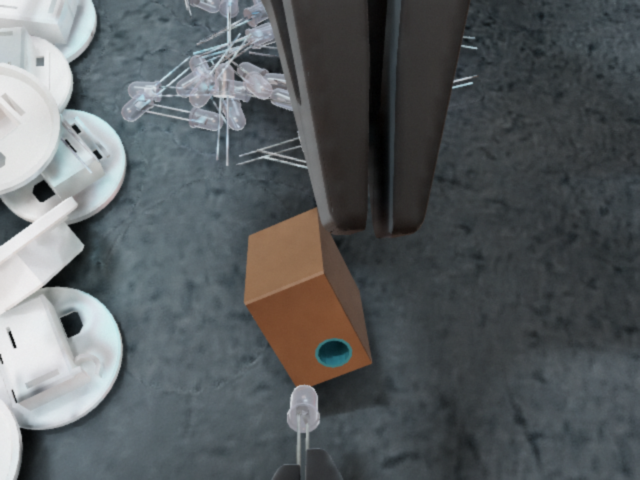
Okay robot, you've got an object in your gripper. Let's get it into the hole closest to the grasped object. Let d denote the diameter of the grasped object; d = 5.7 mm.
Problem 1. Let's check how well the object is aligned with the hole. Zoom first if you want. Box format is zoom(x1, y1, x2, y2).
zoom(130, 210, 400, 480)
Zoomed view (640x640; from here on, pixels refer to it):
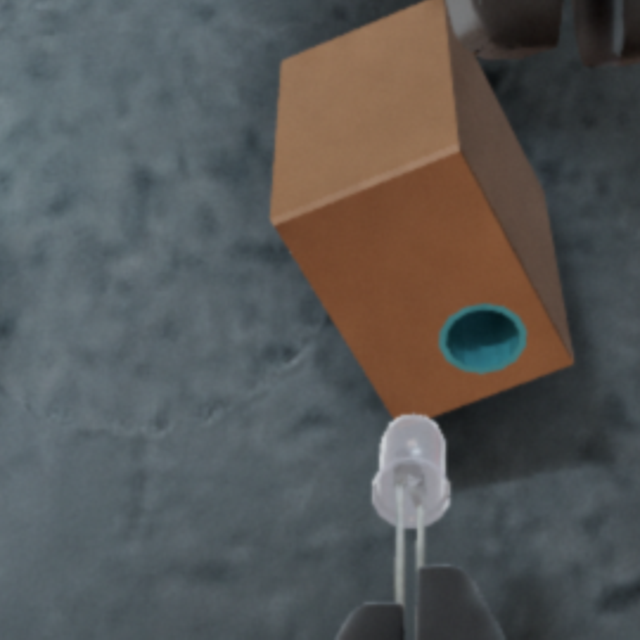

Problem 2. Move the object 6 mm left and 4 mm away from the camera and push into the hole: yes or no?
No. That move goes the wrong way. Swing the object's back end 2.9 deg right and 8.0 deg away from the camera, pivoting on its leading end. Move the object 6 mm right and 4 mm away from the camera. Then push it straight in.

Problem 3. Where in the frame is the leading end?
(413, 428)

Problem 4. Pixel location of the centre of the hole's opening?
(482, 339)

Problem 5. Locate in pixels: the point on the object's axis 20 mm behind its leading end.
(405, 603)

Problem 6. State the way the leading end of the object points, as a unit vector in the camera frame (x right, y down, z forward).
[0.01, -0.38, 0.93]

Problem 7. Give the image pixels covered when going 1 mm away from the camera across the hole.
9.1

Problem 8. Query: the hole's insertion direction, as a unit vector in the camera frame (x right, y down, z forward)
[-0.05, -0.50, 0.86]

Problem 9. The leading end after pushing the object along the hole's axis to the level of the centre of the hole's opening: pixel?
(408, 311)

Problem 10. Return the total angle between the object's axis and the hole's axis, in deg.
8.5 deg
